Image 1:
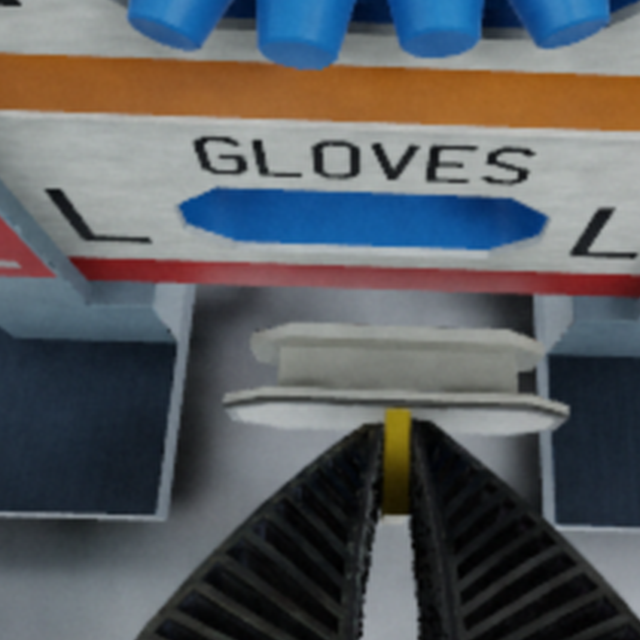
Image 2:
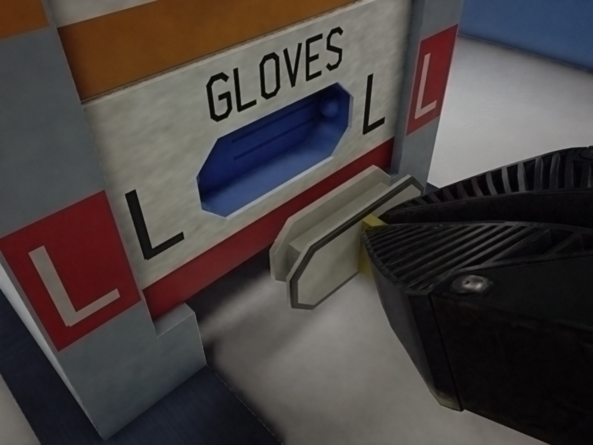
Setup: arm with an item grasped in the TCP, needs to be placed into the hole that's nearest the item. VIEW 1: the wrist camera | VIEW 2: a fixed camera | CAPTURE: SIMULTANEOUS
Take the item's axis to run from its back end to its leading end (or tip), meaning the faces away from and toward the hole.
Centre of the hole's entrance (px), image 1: (362, 225)
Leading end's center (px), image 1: (397, 344)
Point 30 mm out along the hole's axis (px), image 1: (356, 418)
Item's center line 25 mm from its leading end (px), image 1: (393, 494)
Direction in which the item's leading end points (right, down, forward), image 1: [0.02, -0.91, 0.42]
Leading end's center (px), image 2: (331, 221)
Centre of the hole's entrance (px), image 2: (283, 149)
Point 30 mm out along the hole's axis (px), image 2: (366, 197)
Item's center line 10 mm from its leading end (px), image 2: (356, 238)
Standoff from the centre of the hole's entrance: 13 mm
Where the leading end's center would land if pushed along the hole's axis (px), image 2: (300, 202)
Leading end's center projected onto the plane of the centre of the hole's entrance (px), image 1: (398, 273)

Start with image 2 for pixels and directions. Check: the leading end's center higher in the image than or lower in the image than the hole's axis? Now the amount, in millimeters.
Lower, 11 mm

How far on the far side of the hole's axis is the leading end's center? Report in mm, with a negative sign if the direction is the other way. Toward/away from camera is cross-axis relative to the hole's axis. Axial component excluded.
21

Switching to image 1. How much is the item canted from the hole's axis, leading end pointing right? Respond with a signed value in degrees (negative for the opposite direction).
0
